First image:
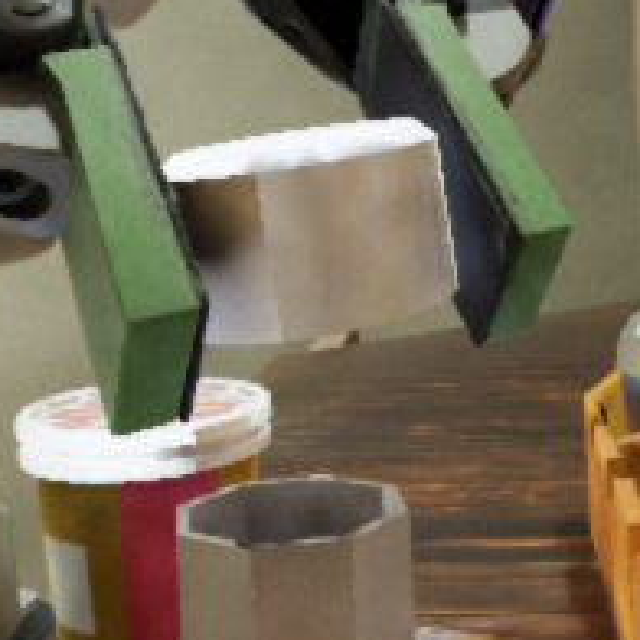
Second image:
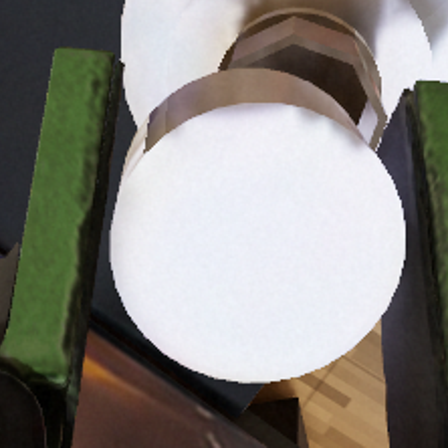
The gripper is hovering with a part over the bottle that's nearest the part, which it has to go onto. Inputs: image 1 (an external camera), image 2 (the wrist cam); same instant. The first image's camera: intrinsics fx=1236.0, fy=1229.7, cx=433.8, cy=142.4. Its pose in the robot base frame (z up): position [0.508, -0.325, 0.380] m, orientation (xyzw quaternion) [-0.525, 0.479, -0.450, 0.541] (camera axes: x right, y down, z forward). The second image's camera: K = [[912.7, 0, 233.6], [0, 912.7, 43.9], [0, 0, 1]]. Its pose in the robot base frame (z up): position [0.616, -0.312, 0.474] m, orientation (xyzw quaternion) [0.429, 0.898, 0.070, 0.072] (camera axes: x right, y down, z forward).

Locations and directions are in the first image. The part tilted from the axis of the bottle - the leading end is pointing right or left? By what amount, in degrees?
6 degrees right
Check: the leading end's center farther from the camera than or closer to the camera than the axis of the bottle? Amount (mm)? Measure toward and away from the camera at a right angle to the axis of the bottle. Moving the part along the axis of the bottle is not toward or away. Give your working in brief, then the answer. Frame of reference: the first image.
The first image: leading end at (320, 306), bottle at (291, 507)
The second image: leading end at (247, 190), bottle at (296, 123)
Let g be the gap along the axis, d the offset away from the first image's camera, and s the offset to the right in the first image
s ≈ 4.4 mm
In the first image it looks 22.7 mm out along the axis: 0.96 g + 0.29 d = 22.7
In the second image it looks 8.9 mm out along the axis: 0.27 g + 0.88 d - 0.4 s = 8.9
Solving: g = 22.0 mm, d = 5.4 mm
Answer: 5.4 mm farther
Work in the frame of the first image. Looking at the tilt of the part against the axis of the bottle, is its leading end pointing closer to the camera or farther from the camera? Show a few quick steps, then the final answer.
If it were straight, the part would be seen about 82° from end-on
It's seen about 79° from end-on
Its rear end leans 82 - 79 = 3° closer to the camera, so its leading end points farther from the camera
Answer: farther
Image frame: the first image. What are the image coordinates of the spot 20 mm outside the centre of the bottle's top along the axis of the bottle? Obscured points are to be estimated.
(283, 333)
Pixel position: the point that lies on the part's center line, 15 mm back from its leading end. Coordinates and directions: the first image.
(301, 183)
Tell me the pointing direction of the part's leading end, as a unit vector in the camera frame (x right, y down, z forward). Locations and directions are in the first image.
[0.15, 0.99, 0.08]
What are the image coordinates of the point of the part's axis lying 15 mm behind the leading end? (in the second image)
(256, 234)
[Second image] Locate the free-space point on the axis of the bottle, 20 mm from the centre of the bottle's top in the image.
(295, 164)
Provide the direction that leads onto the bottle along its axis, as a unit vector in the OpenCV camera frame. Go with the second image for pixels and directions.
[0.07, -0.19, 0.98]
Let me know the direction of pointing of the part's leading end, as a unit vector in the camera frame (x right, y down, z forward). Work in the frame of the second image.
[-0.05, -0.18, 0.98]
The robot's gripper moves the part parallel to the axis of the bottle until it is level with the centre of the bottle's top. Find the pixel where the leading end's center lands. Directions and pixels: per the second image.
(255, 141)
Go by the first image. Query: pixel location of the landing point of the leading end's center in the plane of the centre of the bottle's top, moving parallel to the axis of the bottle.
(329, 491)
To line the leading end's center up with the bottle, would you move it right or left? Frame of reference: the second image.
right
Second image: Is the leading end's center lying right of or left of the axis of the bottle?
left
